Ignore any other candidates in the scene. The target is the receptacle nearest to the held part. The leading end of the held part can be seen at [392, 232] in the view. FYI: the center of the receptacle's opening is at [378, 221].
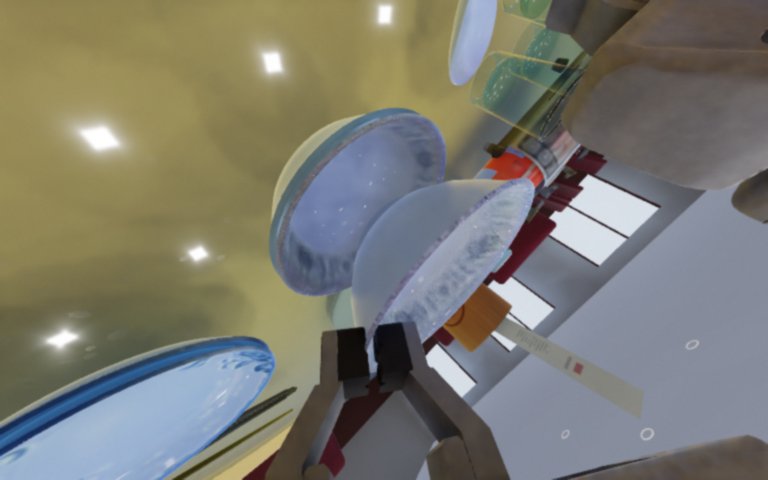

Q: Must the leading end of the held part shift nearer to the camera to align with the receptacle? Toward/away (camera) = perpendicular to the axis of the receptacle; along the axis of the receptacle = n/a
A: yes
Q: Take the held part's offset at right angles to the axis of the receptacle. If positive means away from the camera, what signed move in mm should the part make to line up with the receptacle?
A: -11.2 mm
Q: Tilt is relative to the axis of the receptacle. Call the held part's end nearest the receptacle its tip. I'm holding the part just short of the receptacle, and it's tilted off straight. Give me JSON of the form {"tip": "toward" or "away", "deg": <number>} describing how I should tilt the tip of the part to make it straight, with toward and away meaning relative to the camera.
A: {"tip": "toward", "deg": 6.0}
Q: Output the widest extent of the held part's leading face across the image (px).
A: 84 px
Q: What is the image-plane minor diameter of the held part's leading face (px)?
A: 44 px
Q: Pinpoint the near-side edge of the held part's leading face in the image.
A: [372, 216]
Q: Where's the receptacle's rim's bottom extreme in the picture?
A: [315, 295]
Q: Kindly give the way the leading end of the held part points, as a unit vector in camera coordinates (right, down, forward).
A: [-0.63, -0.58, 0.51]
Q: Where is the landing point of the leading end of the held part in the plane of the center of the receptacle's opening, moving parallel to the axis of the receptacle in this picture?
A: [385, 227]
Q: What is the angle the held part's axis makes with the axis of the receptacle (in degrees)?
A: 6.0°
